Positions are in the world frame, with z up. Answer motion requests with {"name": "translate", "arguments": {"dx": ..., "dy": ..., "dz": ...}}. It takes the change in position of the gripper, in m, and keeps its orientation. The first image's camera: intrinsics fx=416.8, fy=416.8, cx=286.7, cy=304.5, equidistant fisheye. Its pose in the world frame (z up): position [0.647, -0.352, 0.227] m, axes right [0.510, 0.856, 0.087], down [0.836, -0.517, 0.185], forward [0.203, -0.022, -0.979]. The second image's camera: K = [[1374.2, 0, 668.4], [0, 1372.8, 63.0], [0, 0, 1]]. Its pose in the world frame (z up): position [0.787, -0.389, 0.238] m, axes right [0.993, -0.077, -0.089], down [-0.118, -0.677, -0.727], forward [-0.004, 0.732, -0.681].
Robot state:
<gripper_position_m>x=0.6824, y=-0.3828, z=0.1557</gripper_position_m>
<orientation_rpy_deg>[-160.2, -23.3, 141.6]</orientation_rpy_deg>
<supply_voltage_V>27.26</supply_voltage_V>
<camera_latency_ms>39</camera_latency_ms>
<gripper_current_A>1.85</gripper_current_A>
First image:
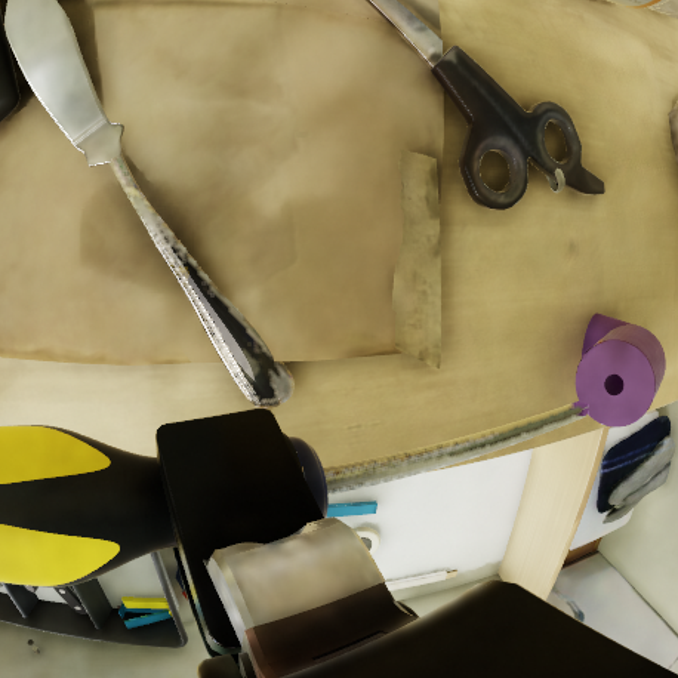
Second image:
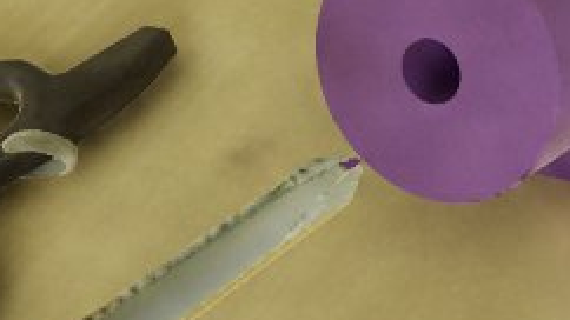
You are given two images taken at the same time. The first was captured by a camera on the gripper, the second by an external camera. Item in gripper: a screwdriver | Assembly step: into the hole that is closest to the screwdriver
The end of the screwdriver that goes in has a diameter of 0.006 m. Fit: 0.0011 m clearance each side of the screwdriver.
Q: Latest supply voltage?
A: 27.26 V

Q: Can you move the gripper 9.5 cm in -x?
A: {"name": "translate", "arguments": {"dx": -0.0950, "dy": 0.0000, "dz": 0.0000}}
